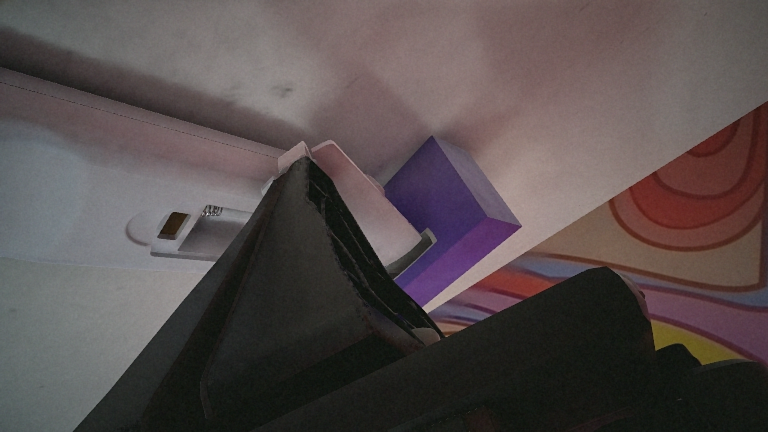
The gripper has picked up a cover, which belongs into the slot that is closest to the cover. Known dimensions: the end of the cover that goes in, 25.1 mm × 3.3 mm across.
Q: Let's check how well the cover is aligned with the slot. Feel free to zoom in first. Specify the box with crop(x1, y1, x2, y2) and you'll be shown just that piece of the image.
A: crop(200, 80, 510, 390)
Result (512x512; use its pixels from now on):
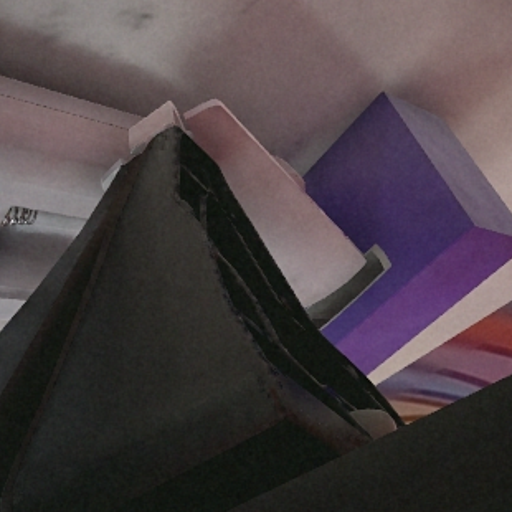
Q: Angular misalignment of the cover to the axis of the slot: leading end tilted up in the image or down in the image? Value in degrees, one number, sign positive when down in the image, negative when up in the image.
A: 21
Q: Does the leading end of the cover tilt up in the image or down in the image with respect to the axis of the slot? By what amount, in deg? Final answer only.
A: down, 21 degrees
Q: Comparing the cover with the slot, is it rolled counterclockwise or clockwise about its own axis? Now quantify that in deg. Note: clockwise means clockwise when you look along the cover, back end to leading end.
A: counterclockwise, 1 degree
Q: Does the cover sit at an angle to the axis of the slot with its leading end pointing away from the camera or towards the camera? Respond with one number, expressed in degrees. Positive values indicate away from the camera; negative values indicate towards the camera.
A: 9
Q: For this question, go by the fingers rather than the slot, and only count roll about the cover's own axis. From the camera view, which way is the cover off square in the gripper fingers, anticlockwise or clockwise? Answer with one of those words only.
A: anticlockwise
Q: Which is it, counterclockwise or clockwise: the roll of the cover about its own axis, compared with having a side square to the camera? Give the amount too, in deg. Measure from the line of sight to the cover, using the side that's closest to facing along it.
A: clockwise, 21 degrees
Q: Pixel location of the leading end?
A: x=325, y=292
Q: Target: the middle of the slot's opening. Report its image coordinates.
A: x=339, y=296
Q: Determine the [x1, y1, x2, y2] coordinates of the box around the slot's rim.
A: [296, 248, 385, 341]
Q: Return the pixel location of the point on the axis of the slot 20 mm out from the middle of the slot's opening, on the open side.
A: x=279, y=290
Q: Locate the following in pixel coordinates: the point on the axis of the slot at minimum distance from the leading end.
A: x=324, y=294
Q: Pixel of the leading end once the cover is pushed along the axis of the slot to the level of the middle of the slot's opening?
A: x=339, y=293
